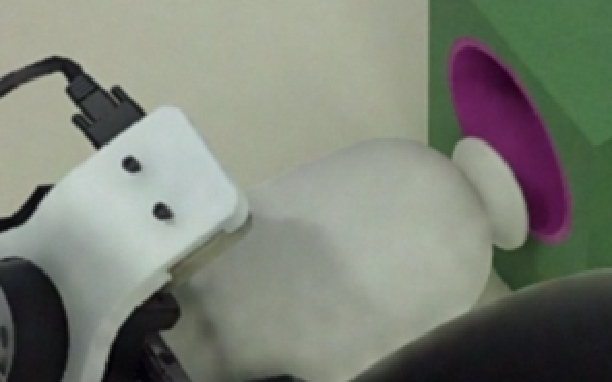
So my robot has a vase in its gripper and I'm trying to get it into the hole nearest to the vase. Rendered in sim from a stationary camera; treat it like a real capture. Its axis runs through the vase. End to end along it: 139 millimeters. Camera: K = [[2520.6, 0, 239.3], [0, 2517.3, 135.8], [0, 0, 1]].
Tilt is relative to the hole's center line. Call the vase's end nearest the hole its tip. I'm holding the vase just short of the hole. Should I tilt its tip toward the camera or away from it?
Toward the camera.
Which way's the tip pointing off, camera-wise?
Away from the camera.
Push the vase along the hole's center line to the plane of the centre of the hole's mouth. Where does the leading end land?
x=503, y=186
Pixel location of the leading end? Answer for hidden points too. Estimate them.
x=492, y=192
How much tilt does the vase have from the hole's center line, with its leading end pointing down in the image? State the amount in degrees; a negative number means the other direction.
1
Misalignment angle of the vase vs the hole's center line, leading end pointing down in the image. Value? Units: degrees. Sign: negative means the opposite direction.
1
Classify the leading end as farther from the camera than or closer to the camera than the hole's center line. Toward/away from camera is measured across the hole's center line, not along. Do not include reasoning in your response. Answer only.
farther
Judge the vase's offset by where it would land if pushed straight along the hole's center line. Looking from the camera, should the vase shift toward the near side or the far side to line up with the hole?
Near side
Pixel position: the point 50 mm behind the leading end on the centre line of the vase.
x=383, y=243
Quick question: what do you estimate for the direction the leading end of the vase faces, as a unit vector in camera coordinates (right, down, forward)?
[0.85, -0.38, 0.36]
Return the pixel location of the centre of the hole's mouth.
x=507, y=141
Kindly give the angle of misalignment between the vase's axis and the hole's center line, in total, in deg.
6°
